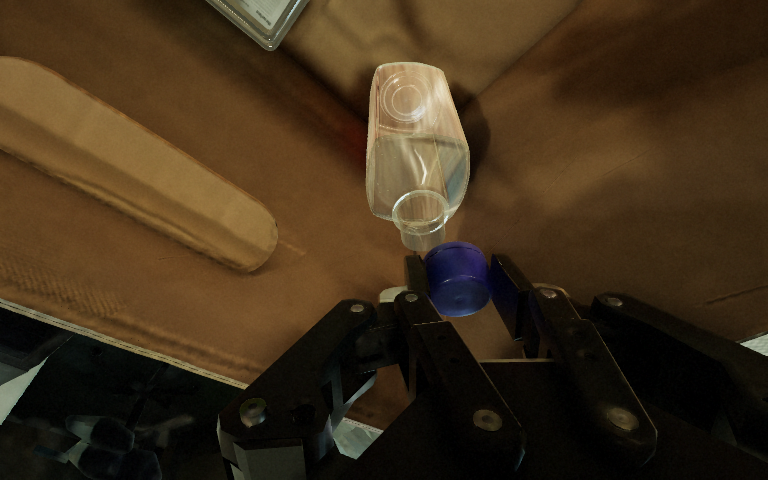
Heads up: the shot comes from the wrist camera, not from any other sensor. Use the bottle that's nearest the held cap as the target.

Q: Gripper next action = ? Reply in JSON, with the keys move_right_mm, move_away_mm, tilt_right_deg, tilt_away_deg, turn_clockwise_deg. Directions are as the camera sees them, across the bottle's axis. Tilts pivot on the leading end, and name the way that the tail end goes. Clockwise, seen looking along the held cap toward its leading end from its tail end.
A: {"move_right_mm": -12.4, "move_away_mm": 0.2, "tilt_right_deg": 0, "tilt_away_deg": 1, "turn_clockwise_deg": 0}
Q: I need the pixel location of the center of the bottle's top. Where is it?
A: [423, 236]
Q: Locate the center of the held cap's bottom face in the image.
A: [452, 262]
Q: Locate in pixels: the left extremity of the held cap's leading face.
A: [421, 267]
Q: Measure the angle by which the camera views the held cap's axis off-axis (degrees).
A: 48 degrees
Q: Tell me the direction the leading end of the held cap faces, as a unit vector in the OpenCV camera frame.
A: [-0.01, -0.69, 0.73]
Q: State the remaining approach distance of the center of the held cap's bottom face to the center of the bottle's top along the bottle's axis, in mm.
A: 21.2 mm
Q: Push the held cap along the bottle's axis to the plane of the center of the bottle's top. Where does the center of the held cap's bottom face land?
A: [447, 232]
